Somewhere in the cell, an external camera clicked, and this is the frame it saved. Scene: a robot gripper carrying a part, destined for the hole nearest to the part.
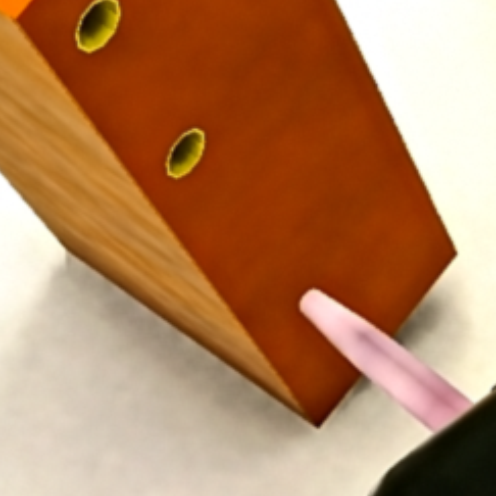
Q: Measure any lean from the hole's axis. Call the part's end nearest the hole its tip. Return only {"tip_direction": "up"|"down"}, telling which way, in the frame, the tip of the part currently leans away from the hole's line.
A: {"tip_direction": "up"}
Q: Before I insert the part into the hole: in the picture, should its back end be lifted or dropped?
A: Lifted
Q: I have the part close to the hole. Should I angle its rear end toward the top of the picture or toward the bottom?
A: Top
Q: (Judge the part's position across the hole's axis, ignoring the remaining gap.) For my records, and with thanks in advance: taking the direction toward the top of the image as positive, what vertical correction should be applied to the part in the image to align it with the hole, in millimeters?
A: +5 mm
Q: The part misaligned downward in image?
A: Yes
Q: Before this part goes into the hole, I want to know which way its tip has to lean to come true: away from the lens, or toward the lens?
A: Toward the lens
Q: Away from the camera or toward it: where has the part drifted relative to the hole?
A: Toward it
